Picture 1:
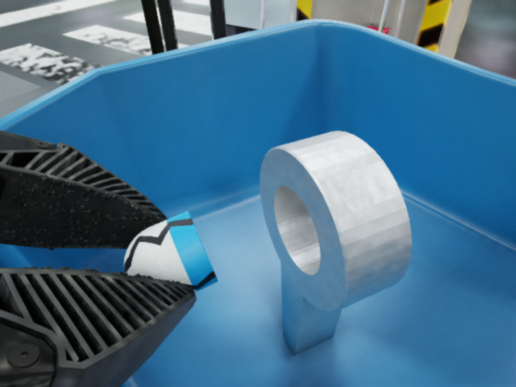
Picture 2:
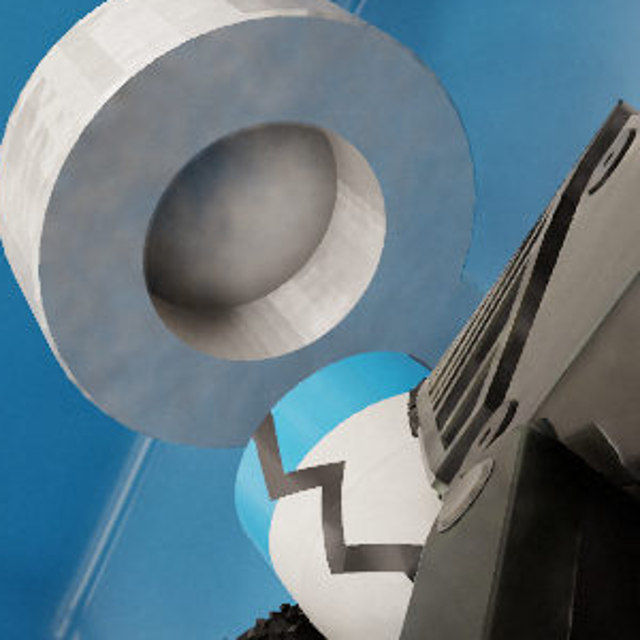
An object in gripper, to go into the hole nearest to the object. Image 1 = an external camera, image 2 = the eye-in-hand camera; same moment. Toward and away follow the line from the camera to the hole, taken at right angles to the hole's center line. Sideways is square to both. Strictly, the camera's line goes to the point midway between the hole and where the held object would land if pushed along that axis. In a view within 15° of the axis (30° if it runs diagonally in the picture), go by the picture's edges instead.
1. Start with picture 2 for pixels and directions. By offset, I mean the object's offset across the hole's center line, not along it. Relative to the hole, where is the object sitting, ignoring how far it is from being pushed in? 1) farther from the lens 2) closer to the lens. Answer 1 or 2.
1
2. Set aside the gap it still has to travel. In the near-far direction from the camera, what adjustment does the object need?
Move it nearer the camera.
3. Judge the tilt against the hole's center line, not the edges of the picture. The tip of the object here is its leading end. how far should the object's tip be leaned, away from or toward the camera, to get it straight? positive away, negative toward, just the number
+9°
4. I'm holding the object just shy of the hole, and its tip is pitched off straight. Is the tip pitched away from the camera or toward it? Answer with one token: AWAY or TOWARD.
TOWARD
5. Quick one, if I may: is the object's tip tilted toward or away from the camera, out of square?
Toward
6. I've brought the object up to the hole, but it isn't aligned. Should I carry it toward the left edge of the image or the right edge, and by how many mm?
The right edge, 9.2 mm
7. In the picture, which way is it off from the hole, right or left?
left
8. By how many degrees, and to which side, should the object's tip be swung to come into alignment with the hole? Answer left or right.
2 degrees, right
